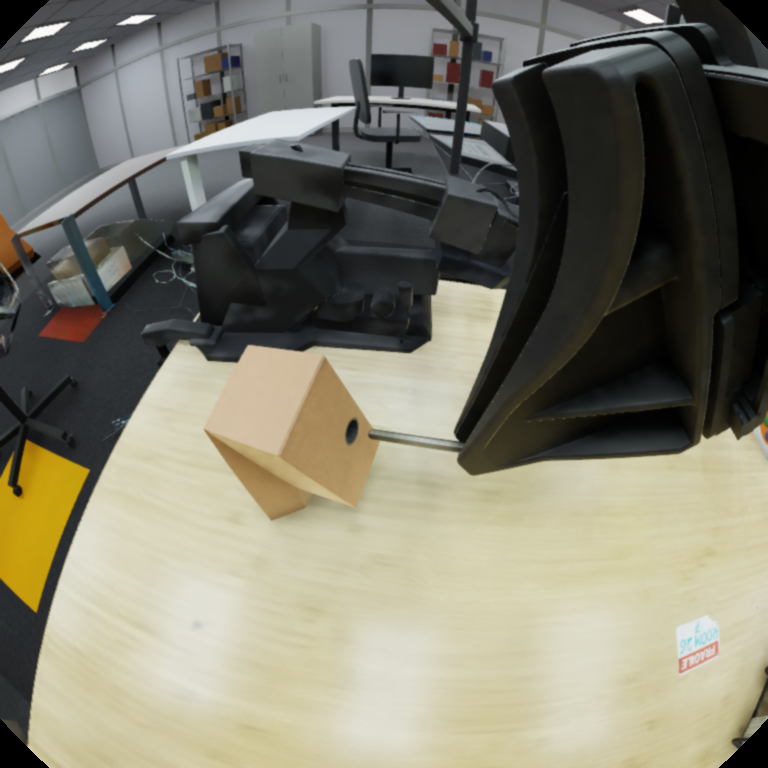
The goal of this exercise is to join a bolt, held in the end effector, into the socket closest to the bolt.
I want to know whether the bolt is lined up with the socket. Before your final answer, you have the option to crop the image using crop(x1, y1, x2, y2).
crop(330, 360, 450, 480)
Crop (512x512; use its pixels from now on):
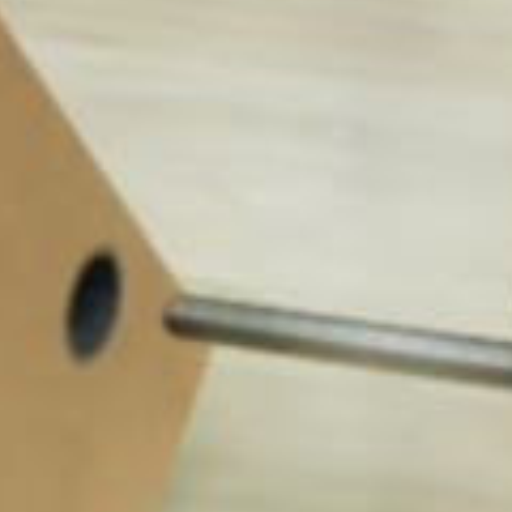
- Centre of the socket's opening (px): (94, 304)
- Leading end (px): (170, 314)
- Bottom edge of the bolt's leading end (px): (166, 336)
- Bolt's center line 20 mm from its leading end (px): (369, 345)
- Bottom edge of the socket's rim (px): (82, 356)
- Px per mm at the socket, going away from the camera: 4.4
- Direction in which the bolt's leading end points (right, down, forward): [-0.91, -0.08, 0.41]
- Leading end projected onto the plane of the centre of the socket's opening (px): (95, 297)
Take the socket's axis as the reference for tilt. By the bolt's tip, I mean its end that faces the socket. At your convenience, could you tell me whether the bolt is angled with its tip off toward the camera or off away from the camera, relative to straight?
Away
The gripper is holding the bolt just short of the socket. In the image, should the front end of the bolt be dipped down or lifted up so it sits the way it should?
up
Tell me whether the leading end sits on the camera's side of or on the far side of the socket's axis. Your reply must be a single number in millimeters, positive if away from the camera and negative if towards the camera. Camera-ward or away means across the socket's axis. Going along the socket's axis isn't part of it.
0
